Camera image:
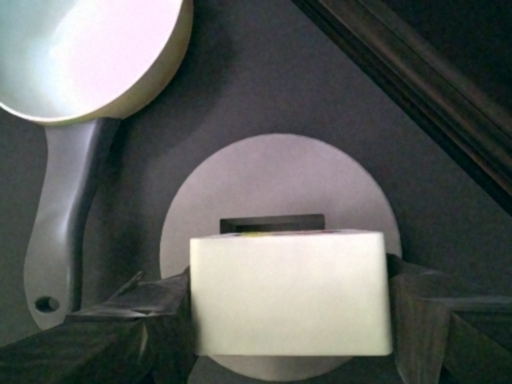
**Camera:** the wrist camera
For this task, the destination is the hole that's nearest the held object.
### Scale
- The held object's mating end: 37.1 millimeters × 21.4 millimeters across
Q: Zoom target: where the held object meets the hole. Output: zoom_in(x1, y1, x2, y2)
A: zoom_in(150, 74, 460, 384)
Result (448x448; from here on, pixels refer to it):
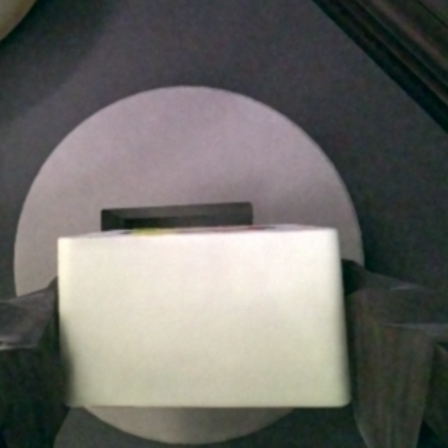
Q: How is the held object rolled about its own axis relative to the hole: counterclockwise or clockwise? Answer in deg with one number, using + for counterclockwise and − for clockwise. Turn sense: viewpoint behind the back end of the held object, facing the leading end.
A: 0
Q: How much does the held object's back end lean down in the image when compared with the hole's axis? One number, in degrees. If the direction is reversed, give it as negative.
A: 7
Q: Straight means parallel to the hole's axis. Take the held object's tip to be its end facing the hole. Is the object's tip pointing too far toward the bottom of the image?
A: No
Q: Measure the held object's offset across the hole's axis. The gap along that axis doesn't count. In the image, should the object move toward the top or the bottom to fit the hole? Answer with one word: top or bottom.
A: top
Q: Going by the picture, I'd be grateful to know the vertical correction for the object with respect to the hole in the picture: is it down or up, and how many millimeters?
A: Up, 6.3 mm
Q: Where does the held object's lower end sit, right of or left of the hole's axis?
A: right
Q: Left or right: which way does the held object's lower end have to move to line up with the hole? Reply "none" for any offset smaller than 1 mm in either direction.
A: left
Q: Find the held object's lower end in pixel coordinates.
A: (203, 278)
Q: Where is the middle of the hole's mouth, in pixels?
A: (175, 251)
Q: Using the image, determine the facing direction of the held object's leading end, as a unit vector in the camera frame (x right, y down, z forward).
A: [0.12, 0.09, 0.99]
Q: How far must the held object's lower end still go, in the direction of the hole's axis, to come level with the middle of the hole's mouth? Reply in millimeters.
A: Unclear from nearly end-on: about 13 to 26 mm. A look from the side would settle it.
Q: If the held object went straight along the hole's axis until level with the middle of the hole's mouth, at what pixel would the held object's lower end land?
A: (210, 277)
